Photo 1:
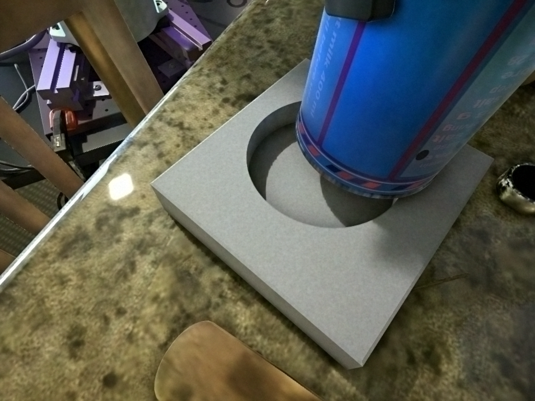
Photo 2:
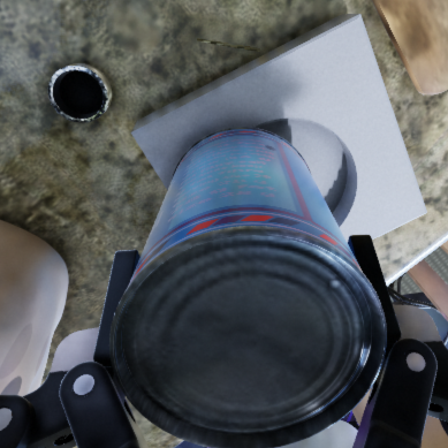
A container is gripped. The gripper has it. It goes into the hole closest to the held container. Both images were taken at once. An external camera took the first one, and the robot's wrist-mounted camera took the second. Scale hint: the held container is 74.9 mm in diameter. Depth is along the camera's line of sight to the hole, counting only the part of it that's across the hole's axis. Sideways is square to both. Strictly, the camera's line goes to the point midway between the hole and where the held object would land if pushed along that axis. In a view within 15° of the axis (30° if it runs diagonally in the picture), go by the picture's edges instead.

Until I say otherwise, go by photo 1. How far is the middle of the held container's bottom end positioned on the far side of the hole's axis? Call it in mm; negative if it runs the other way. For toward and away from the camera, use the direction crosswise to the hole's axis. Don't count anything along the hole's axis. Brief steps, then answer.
Photo 1: leading end at (368, 136), hole at (325, 155)
Photo 2: leading end at (242, 196), hole at (286, 191)
Let g be the gap along the axis, d the offset away from photo 1's camera, and s the offset to the right in photo 1
s ≈ 16.7 mm
In photo 1 it looks 14.5 mm out along the axis: 0.63 g + 0.77 d - 0.06 s = 14.5
In photo 2 it looks -21.5 mm across the axis (right is positive): -0.95 d - 0.31 s = -21.5
Solving: g = 3.6 mm, d = 17.2 mm
Final answer: 17.2
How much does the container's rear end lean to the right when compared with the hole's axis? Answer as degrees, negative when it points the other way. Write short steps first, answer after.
Leading end at (368, 136)
50 mm back along its center line: (416, 45)
If it were straight, that would be at (404, 46)
The difference has a component of 10.6 px to the right
At about 2.76 px/mm, that's 10.6 / 2.76 = 3.8 mm
Its rear end leans asin(3.8 / 50) = 4° that way, so its leading end points to the left
Final answer: 4
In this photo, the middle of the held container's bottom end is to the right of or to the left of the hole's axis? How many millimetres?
16.7 mm right
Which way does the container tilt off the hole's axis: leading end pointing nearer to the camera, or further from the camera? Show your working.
If it were straight, the container would be seen about 44° from end-on
It's seen about 47° from end-on
Its rear end leans 47 - 44 = 3° further from the camera, so its leading end points nearer to the camera
Final answer: Nearer
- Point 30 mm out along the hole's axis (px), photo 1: (337, 111)
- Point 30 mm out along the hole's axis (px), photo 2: (299, 215)
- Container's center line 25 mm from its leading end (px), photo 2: (243, 217)
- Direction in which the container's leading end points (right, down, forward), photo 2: [-0.05, -0.36, 0.93]
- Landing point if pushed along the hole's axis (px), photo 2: (241, 194)
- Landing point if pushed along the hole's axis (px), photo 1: (366, 140)
